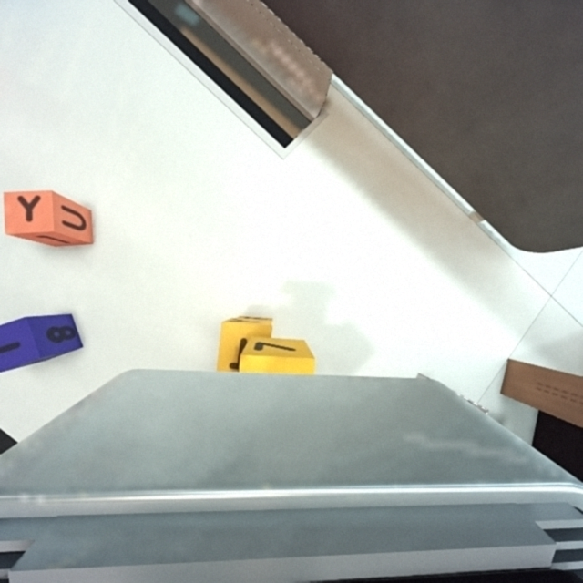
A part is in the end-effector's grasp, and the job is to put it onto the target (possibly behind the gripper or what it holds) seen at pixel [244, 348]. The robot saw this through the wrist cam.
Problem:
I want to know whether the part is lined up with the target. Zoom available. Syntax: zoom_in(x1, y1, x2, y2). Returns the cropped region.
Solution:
zoom_in(190, 290, 380, 480)
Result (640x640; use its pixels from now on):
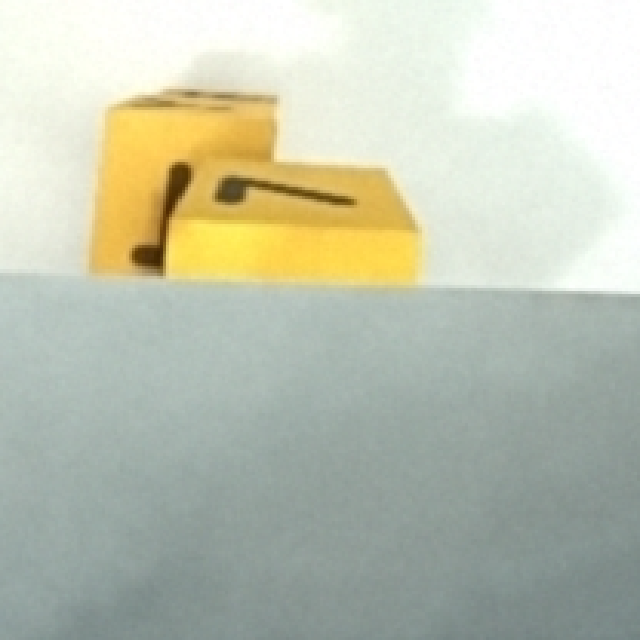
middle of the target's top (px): (183, 198)

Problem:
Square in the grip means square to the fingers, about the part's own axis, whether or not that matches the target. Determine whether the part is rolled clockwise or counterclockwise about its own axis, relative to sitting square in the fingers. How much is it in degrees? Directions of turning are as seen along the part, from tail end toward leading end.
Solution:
0°

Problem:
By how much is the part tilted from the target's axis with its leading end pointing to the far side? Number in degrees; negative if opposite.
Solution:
-3

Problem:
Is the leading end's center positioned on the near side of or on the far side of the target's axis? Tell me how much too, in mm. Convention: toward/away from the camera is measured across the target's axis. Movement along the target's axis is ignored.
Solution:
4.1 mm to the far side
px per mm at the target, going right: 3.5

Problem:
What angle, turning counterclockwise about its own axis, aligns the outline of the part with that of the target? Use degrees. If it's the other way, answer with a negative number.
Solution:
-1

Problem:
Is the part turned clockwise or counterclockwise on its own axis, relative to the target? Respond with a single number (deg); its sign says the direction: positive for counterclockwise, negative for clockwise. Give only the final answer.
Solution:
1
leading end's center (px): (288, 253)

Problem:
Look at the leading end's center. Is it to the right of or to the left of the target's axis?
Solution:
right
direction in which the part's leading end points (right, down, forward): [-0.08, 0.00, 1.00]
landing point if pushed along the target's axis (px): (287, 233)
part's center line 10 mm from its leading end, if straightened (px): (289, 266)
